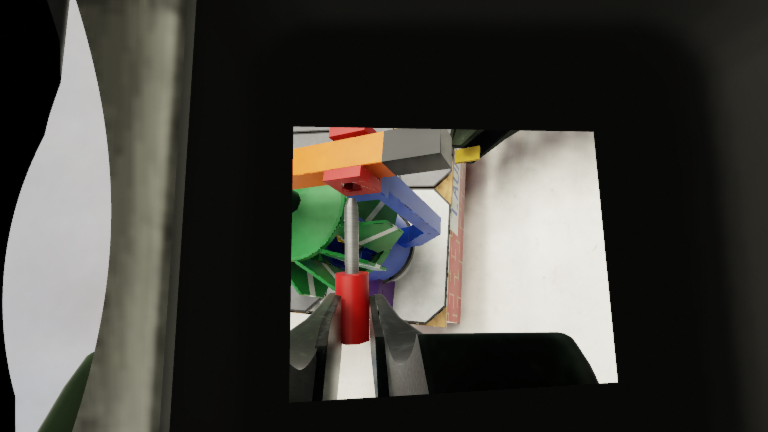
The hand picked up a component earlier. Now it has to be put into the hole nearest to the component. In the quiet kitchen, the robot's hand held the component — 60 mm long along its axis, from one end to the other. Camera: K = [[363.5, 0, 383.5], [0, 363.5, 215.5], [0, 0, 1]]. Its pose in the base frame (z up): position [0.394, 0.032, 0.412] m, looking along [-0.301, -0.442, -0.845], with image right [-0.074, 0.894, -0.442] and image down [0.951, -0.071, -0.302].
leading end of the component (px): [351, 197]
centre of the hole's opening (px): [351, 187]
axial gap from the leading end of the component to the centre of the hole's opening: 3.9 mm
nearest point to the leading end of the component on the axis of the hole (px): [351, 195]
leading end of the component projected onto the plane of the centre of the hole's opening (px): [352, 189]

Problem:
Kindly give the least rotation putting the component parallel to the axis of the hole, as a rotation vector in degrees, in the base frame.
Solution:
[0, -16, 3]

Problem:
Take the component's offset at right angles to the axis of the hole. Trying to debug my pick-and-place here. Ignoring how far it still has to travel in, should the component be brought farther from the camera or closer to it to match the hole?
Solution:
Closer

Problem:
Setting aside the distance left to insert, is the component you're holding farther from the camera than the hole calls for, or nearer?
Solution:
Farther

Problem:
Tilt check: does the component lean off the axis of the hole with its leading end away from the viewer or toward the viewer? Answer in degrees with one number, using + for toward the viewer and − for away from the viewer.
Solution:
+15

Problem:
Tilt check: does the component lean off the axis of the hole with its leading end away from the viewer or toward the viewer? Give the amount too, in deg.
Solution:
toward, 15°

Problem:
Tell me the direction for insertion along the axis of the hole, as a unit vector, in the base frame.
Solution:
[-1.00, 0.00, 0.01]

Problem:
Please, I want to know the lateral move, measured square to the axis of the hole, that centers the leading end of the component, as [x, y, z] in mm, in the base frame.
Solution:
[0.0, 1.4, 2.4]

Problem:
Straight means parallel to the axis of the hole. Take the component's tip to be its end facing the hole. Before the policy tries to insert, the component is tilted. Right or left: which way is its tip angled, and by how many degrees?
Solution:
Left, 7 degrees

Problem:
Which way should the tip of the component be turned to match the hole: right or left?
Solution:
Right
